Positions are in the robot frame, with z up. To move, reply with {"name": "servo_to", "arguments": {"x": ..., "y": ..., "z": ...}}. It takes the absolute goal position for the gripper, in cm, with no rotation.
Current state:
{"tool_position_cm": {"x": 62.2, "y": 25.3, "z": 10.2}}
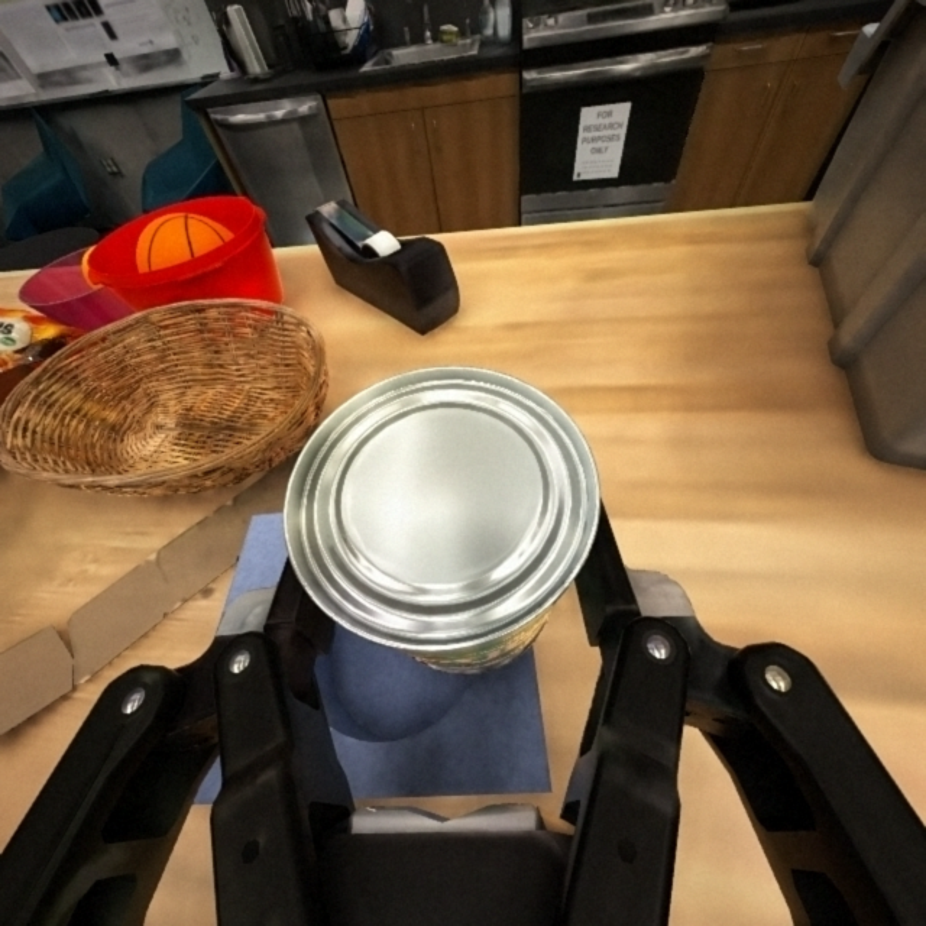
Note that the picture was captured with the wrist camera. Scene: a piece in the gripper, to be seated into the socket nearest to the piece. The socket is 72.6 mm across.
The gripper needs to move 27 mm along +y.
{"name": "servo_to", "arguments": {"x": 62.2, "y": 28.0, "z": 10.2}}
